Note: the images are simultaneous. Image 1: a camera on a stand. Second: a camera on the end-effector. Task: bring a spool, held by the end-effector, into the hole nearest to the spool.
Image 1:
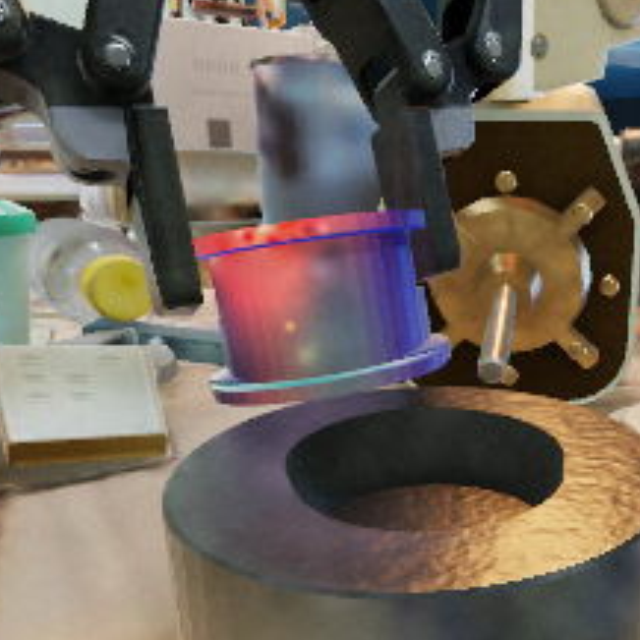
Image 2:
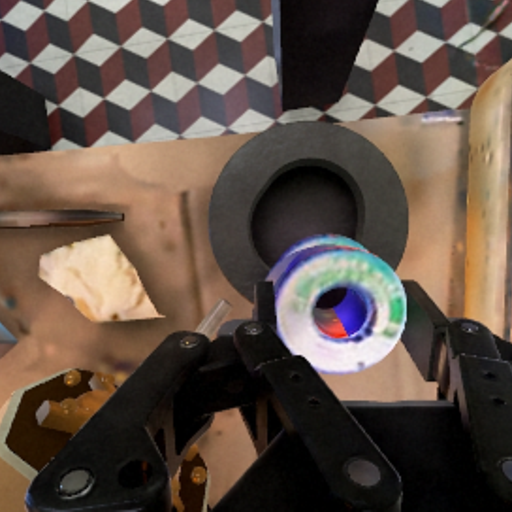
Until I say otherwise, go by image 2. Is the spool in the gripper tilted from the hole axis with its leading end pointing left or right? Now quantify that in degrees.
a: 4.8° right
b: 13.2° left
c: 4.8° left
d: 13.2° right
c
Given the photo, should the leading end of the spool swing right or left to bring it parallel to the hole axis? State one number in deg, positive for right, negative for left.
+4.8
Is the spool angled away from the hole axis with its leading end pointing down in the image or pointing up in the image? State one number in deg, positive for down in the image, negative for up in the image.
-10.9
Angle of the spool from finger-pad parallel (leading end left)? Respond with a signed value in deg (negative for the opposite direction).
+1.3
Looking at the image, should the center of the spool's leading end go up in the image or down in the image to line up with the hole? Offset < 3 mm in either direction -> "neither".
up
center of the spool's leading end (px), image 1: (336, 376)
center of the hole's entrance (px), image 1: (429, 457)
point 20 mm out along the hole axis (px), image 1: (428, 359)
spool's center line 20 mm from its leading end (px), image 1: (319, 290)
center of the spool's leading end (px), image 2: (320, 297)
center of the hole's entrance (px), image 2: (306, 220)
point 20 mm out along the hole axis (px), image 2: (309, 218)
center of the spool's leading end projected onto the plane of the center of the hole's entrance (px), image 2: (319, 294)
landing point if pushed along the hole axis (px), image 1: (338, 411)
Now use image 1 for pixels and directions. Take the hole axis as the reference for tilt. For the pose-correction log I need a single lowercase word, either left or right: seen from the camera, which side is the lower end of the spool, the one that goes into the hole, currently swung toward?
right
